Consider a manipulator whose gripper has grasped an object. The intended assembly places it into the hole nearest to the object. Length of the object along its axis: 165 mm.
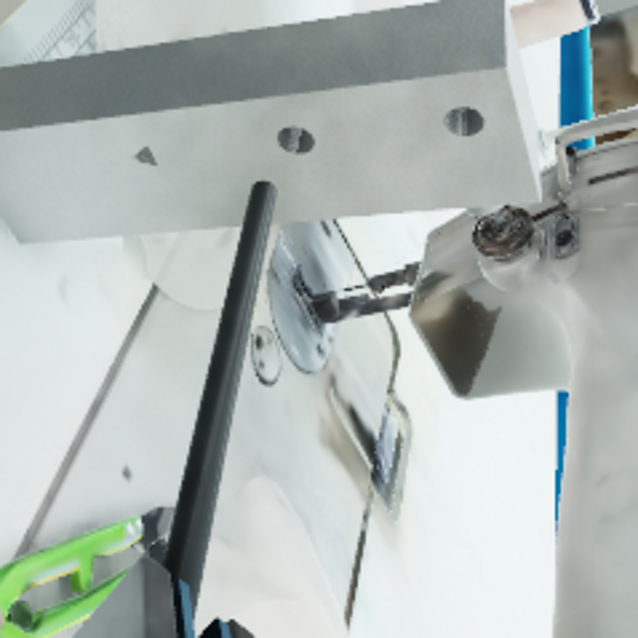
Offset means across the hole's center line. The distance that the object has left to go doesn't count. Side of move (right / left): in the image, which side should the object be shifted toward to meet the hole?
Right
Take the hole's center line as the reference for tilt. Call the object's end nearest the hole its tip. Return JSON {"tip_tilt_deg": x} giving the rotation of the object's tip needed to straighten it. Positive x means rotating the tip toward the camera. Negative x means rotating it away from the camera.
{"tip_tilt_deg": 13.5}
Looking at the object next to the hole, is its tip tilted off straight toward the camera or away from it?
Its tip is tilted off away from the camera.
